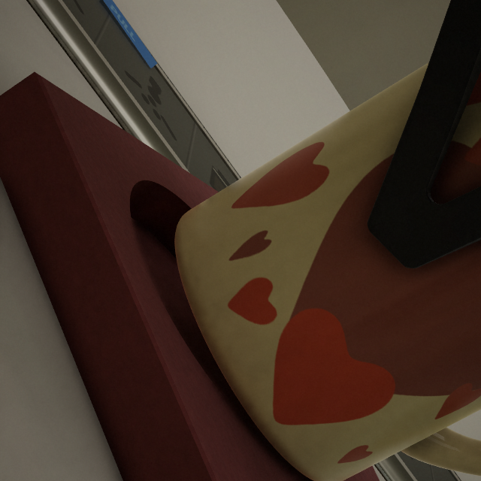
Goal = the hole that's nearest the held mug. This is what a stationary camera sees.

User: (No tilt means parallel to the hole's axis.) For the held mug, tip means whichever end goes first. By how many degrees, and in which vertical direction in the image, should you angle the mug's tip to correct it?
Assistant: 2° down
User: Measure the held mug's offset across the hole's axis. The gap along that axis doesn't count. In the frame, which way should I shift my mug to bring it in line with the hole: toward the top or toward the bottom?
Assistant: top
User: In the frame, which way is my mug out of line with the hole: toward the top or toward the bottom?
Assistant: bottom
